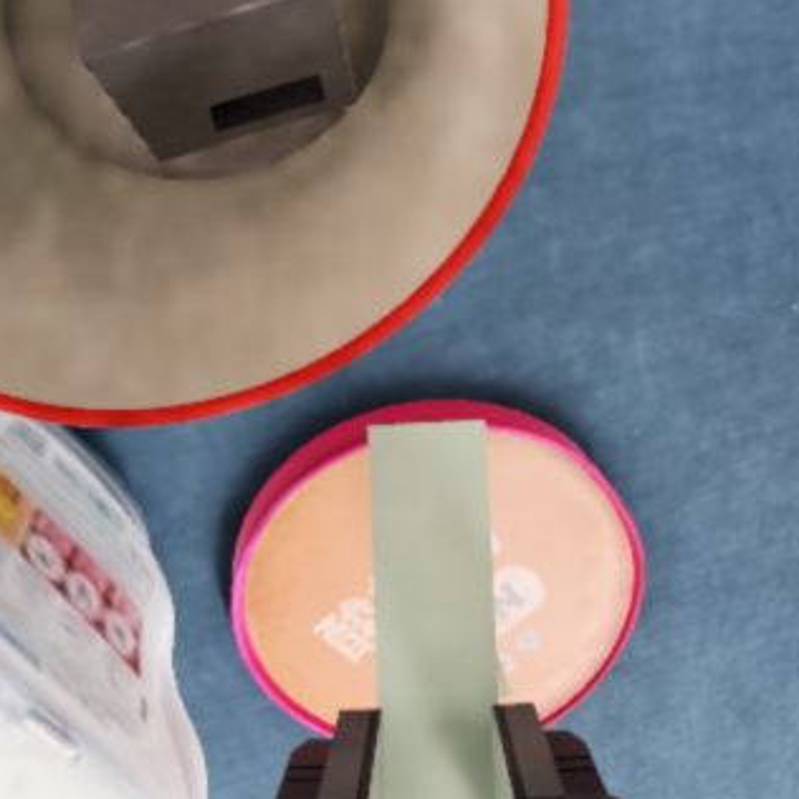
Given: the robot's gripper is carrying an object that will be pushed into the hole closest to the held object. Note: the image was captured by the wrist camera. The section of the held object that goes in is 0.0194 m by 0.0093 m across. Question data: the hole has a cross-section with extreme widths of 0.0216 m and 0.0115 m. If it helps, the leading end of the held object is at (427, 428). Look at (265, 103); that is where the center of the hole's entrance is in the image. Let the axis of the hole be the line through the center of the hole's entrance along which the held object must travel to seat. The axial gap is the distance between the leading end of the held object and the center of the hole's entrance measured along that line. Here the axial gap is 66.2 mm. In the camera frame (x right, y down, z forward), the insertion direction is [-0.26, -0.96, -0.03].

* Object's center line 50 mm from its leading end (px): (440, 726)
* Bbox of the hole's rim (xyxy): [201, 73, 326, 132]
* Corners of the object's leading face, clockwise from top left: (367, 425), (485, 419), (484, 431), (372, 437)
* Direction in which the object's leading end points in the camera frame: [-0.04, -1.00, 0.09]
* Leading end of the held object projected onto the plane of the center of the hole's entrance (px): (330, 84)
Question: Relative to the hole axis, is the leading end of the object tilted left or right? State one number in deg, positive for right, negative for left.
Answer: 12.9
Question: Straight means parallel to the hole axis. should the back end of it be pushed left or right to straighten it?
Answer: right
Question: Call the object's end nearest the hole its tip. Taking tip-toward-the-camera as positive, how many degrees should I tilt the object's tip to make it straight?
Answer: 6.8 degrees
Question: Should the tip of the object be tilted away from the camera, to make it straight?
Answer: No
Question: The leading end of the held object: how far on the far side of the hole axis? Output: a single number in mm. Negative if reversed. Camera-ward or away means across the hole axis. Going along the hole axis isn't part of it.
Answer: -0.7
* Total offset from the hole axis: 12.3 mm
